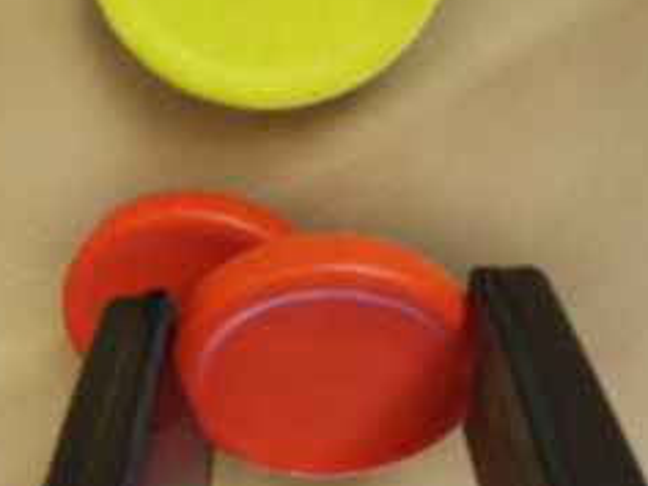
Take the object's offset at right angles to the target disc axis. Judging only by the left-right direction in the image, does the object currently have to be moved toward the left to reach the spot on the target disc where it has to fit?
Yes
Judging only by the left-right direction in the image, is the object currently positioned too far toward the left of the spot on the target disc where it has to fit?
No
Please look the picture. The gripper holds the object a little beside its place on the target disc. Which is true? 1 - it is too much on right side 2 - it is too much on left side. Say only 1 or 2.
1
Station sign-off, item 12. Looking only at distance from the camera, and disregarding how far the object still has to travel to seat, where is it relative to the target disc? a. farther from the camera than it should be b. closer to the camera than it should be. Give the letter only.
b
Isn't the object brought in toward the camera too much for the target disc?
Yes
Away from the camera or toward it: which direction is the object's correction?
Away from the camera.
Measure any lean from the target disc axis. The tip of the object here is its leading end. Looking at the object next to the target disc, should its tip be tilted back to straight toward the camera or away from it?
Its tip should be tilted back away from the camera.
